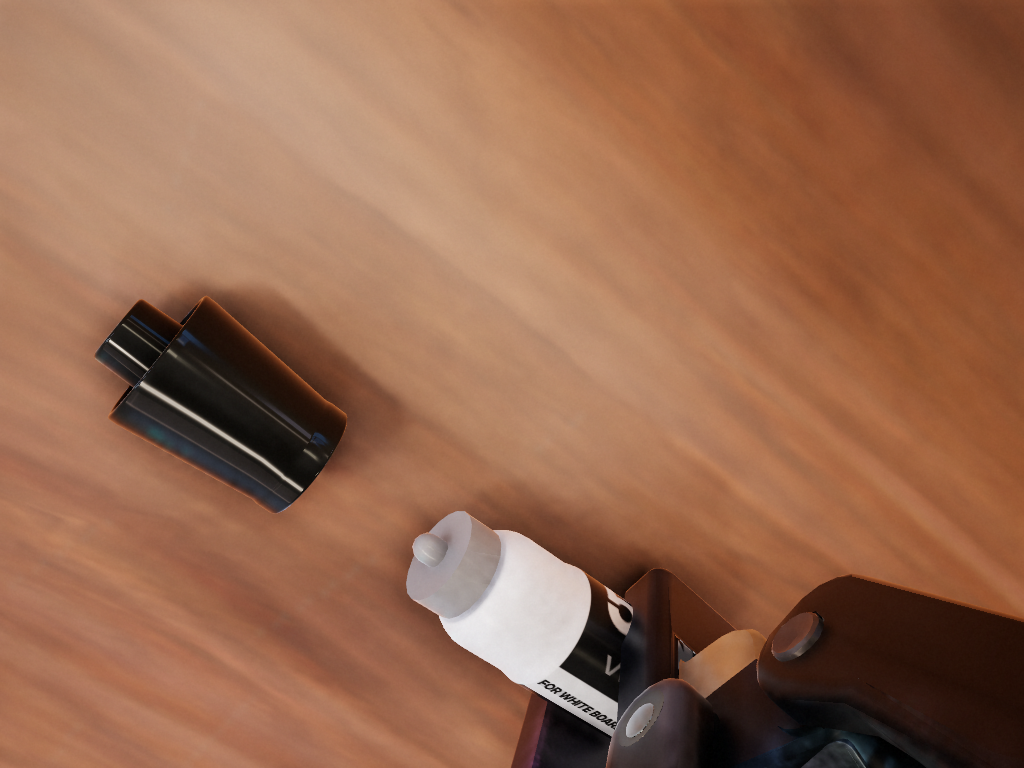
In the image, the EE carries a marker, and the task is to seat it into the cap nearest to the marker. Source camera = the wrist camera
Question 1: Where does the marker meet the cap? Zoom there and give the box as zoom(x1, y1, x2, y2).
zoom(240, 328, 680, 768)
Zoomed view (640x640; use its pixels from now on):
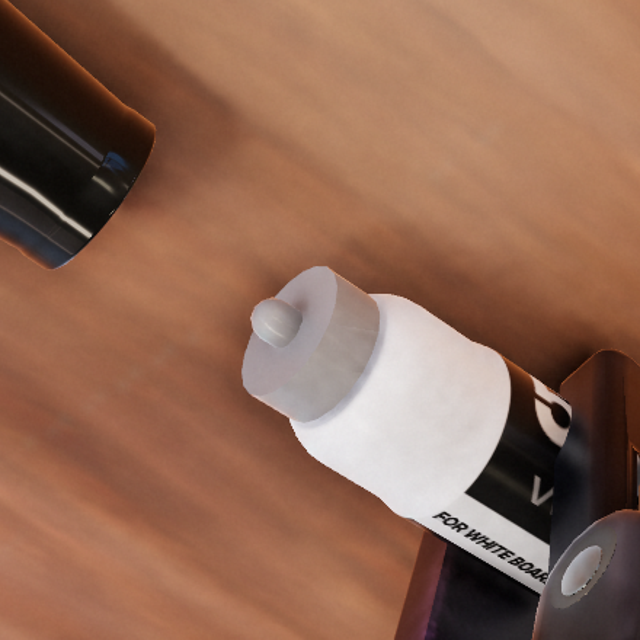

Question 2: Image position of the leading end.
(256, 308)

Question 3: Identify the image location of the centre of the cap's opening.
(101, 197)

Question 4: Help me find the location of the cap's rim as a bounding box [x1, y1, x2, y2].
[50, 132, 152, 264]

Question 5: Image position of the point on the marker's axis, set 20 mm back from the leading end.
(421, 414)

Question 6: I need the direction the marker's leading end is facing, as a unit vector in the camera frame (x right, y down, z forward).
[-0.73, -0.56, -0.40]

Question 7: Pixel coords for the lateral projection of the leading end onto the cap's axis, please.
(236, 292)

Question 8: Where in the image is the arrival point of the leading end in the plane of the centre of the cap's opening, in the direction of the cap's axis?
(114, 208)

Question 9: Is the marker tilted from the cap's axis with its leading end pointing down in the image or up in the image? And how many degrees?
2° down

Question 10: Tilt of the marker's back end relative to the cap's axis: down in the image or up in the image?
up

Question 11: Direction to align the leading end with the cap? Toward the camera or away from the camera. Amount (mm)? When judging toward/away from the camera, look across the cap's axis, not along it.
6.6 mm away

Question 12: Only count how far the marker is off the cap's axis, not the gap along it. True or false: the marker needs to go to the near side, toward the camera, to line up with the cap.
False

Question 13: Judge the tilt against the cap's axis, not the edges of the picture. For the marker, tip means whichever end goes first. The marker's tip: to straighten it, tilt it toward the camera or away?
Away, by 3°.

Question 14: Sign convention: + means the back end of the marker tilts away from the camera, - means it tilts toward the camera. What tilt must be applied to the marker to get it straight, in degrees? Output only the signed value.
-3

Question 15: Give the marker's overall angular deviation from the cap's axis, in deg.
4
